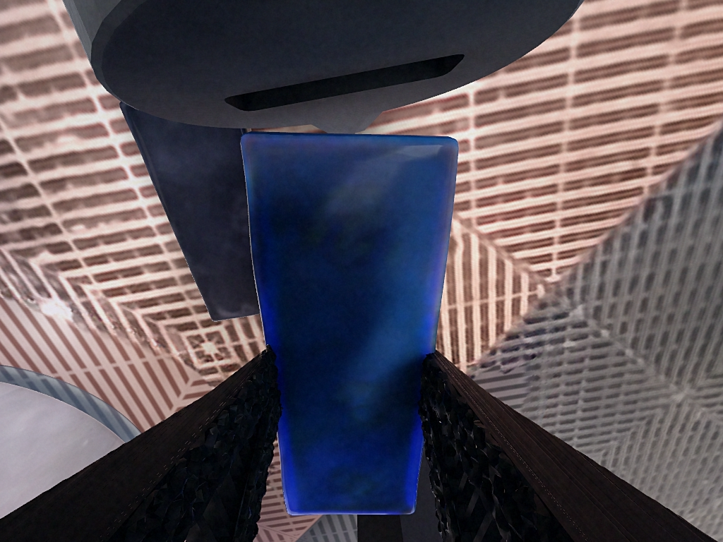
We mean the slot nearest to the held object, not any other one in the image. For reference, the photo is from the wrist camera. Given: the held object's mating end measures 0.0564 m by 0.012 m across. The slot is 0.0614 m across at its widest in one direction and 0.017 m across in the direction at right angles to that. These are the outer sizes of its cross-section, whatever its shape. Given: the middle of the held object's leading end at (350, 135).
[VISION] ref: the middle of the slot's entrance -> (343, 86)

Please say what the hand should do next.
Tilt the held object's tail end 10 degrees right, pivoting on its leading end. Shift the held object 7.7 mm away from the camera. Then slide it straight in.
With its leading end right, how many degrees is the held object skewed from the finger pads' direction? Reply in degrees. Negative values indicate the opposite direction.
0
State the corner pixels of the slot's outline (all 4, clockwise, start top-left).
(218, 98), (469, 51), (446, 75), (244, 112)
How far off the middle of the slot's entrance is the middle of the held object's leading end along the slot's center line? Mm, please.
12.8 mm
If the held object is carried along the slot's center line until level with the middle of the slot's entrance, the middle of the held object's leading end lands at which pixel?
(341, 76)
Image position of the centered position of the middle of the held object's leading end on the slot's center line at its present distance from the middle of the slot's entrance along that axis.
(351, 138)
